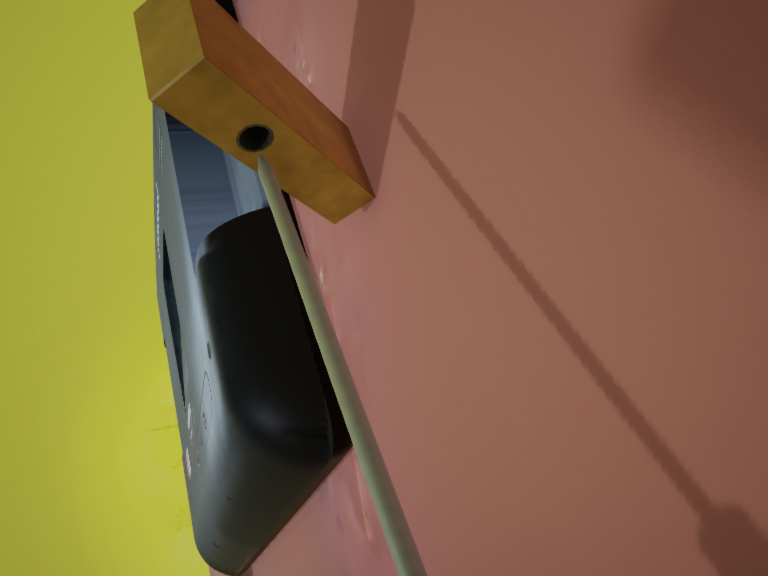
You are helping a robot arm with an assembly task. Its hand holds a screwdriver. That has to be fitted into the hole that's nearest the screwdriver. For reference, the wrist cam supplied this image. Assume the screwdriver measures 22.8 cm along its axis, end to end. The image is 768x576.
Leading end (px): (260, 157)
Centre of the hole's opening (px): (255, 138)
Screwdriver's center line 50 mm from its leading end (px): (304, 277)
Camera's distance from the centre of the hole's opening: 17.5 cm
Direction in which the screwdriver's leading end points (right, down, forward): [-0.33, -0.69, 0.64]
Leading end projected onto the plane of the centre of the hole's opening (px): (256, 142)
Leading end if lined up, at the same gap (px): (259, 152)
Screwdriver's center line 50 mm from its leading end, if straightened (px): (304, 307)

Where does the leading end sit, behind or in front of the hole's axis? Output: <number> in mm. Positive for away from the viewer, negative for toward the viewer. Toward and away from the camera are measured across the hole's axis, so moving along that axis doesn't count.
2

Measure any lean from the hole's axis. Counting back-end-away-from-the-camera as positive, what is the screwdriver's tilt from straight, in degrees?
-13 degrees

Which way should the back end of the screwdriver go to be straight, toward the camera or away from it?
Away from the camera, by 13°.
